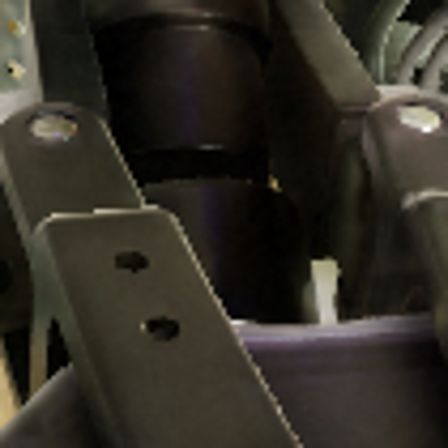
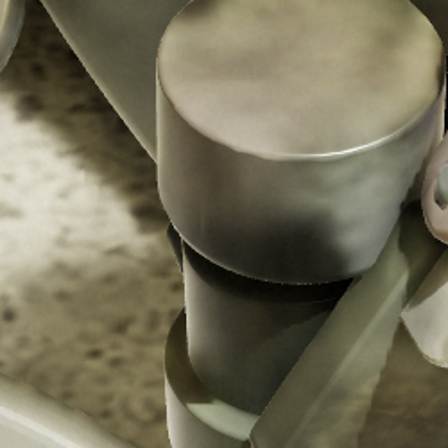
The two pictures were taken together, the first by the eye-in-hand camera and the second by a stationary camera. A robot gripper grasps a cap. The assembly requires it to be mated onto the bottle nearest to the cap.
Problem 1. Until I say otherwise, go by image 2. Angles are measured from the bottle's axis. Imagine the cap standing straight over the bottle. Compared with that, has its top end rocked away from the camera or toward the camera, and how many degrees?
Toward the camera, 2 degrees.

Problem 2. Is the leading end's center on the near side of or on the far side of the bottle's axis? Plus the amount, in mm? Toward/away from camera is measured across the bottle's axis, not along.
0.6 mm to the near side

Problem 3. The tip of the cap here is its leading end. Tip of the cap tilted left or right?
Left
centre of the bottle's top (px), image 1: [179, 191]
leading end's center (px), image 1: [187, 229]
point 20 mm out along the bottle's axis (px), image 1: [187, 335]
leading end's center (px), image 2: [298, 191]
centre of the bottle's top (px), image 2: [295, 227]
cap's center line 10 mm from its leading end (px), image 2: [300, 122]
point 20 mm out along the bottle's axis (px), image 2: [290, 86]
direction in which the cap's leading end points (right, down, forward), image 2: [-0.02, 0.72, 0.69]
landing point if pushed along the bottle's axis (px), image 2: [300, 231]
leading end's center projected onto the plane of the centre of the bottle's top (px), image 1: [185, 190]

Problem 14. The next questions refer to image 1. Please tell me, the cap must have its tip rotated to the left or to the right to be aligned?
To the right.

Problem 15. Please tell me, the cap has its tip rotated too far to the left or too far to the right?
Too far to the left.
